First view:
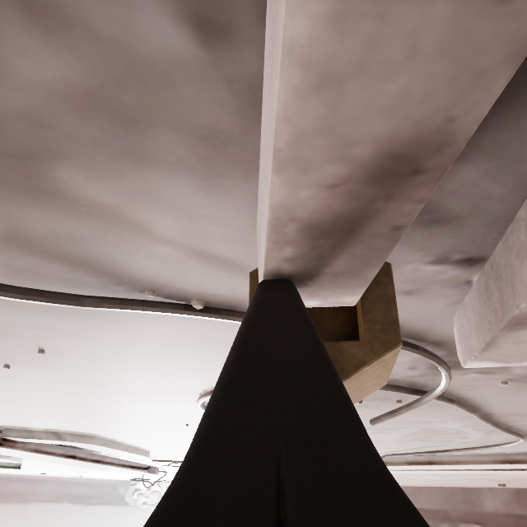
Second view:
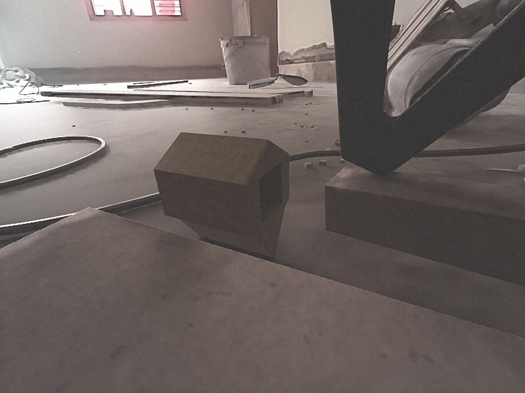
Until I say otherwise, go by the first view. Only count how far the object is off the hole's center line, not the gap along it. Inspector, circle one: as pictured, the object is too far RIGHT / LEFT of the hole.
Left

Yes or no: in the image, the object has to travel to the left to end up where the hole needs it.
No

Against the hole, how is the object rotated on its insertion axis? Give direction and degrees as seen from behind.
Anticlockwise 2.3°

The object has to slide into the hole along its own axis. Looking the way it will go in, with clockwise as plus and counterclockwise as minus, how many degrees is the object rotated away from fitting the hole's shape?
-2.3°

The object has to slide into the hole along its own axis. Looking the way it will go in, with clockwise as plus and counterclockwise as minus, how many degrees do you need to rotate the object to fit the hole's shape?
+2.3°

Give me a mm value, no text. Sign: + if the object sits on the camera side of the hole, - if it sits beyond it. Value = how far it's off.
0.8

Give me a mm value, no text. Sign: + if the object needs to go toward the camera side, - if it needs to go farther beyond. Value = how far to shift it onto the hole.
-0.8

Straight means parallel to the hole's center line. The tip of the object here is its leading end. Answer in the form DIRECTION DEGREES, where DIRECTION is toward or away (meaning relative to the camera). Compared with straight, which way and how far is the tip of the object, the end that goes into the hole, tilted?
away 4.2

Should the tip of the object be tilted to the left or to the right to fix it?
The tip should be tilted to the right.
